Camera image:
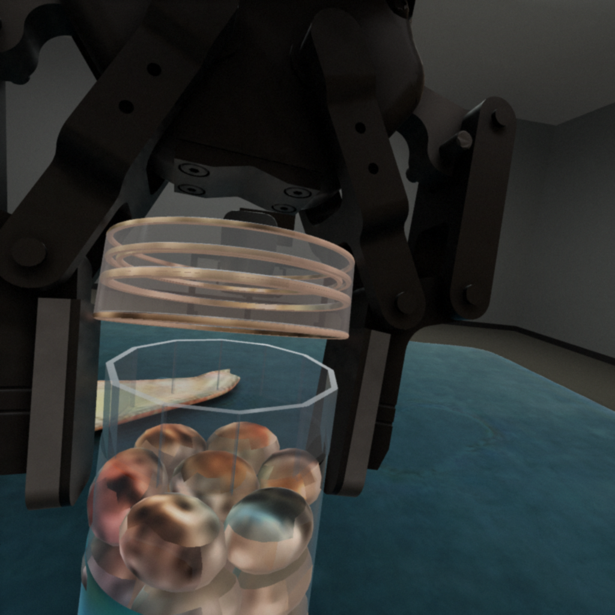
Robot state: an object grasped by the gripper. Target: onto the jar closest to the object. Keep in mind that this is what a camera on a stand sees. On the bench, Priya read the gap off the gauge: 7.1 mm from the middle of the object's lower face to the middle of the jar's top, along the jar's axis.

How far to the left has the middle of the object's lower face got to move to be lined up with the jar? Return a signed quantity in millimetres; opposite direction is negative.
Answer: -1

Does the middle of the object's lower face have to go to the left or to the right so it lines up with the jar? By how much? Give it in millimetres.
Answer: right, 1 mm

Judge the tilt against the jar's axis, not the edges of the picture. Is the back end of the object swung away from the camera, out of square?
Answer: Yes

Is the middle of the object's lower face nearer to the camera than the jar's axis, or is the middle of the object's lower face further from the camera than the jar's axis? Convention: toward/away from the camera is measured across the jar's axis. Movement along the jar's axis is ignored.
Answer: further
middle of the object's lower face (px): (227, 330)
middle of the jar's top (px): (228, 366)
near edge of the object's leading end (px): (227, 326)
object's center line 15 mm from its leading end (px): (233, 265)
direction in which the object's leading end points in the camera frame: [-0.08, 0.99, -0.09]
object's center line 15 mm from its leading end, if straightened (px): (234, 264)
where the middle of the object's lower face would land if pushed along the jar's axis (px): (225, 360)
